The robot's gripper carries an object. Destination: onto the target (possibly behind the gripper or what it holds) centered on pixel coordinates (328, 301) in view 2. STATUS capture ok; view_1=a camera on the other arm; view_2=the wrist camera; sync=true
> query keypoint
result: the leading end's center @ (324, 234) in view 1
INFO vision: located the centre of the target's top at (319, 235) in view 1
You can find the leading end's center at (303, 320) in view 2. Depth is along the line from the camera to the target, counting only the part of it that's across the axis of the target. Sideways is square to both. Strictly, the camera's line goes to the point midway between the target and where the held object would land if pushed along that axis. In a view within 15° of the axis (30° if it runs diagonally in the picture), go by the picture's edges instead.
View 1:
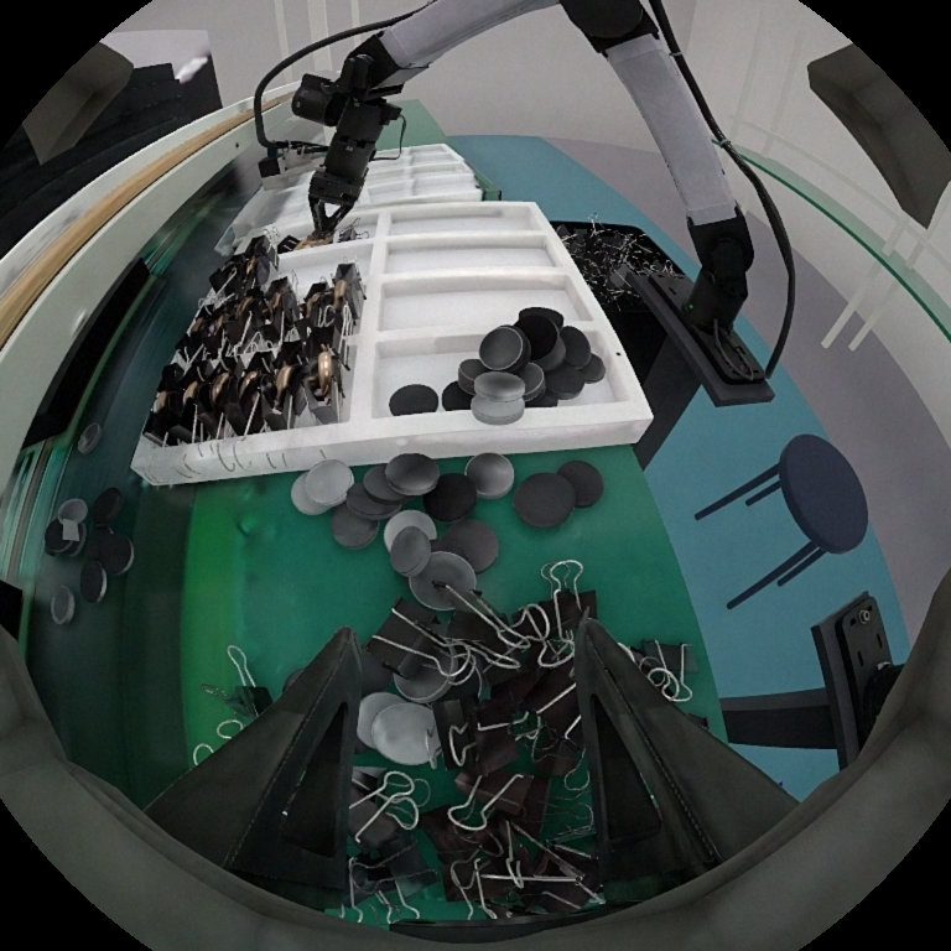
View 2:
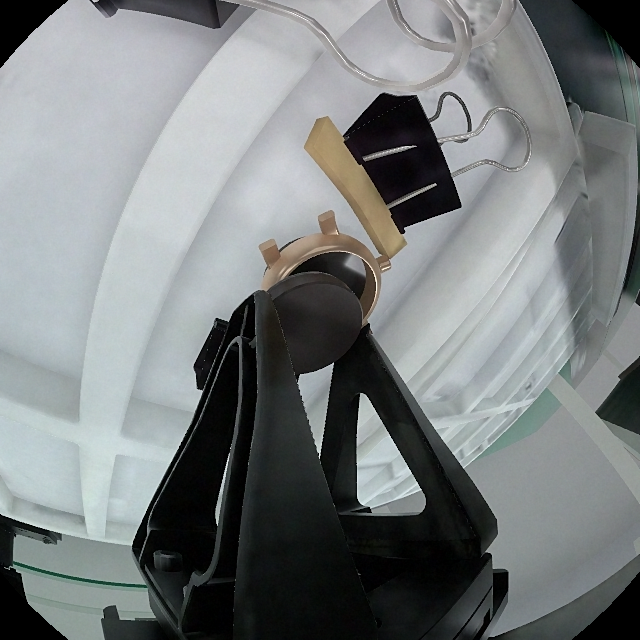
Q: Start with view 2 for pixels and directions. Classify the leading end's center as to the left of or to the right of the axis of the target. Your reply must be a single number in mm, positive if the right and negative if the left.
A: -9.8
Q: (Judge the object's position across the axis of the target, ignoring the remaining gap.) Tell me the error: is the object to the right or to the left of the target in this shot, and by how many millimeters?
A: To the left, 9.8 millimeters
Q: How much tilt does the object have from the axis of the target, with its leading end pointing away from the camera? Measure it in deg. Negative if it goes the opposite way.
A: 0
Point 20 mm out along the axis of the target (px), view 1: (316, 223)
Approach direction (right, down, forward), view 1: [-0.02, 0.50, 0.87]
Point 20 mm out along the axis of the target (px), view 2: (356, 341)
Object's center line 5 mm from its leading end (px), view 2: (308, 330)
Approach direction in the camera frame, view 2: [-0.35, -0.58, 0.74]
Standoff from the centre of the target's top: 2.0 mm
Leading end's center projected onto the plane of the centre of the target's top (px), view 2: (301, 316)
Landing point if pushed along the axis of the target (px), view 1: (324, 235)
